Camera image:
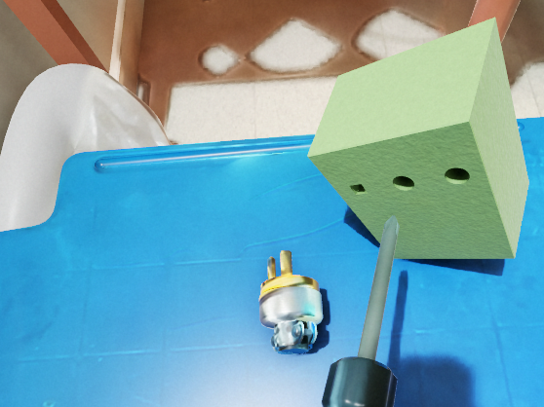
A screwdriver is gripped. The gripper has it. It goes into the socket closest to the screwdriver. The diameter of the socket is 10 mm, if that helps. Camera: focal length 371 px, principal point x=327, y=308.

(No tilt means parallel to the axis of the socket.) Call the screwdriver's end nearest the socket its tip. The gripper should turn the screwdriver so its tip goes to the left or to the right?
So the tip goes to the right.
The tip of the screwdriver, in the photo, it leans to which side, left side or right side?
left
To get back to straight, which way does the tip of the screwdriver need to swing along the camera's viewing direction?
Toward the camera
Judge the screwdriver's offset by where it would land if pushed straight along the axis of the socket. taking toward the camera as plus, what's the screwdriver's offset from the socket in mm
+7.2 mm
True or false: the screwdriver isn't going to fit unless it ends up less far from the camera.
False
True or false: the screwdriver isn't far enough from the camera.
True
